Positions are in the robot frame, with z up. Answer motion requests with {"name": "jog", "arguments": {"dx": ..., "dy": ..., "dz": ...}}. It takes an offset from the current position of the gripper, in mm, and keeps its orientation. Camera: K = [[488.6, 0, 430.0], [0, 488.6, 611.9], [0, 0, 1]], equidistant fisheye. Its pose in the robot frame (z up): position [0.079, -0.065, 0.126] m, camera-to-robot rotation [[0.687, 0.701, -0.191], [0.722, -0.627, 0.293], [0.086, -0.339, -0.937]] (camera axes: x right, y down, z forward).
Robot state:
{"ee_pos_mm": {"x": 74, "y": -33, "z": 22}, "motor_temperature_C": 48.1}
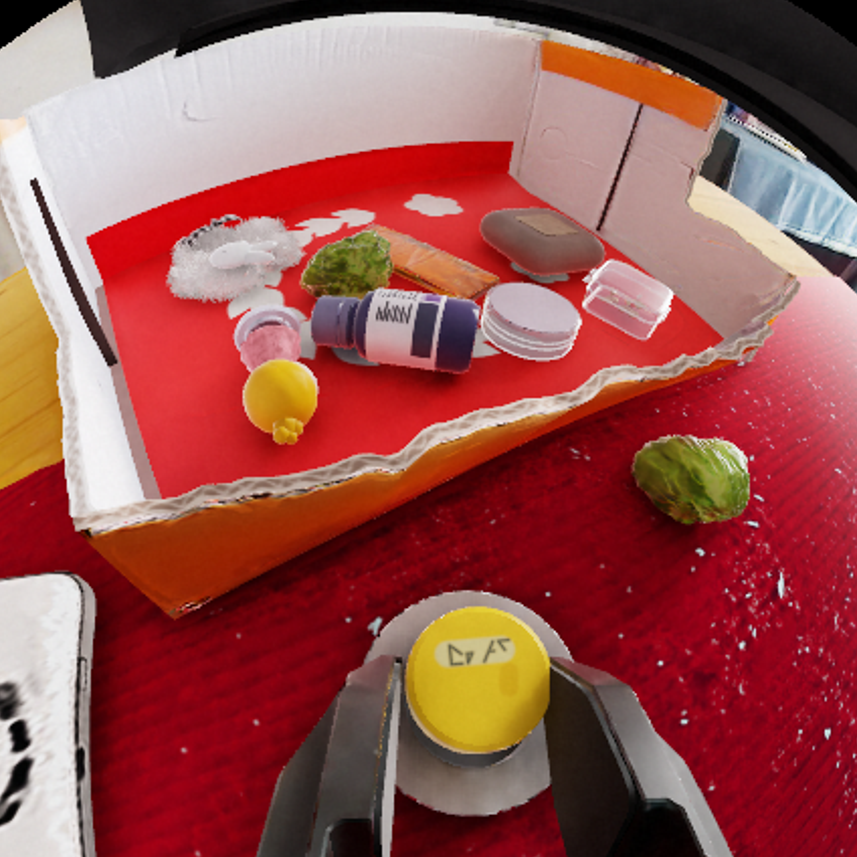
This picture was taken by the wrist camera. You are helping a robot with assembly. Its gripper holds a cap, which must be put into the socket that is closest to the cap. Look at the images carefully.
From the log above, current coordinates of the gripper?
{"x": 74, "y": -33, "z": 22}

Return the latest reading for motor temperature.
48.1 C
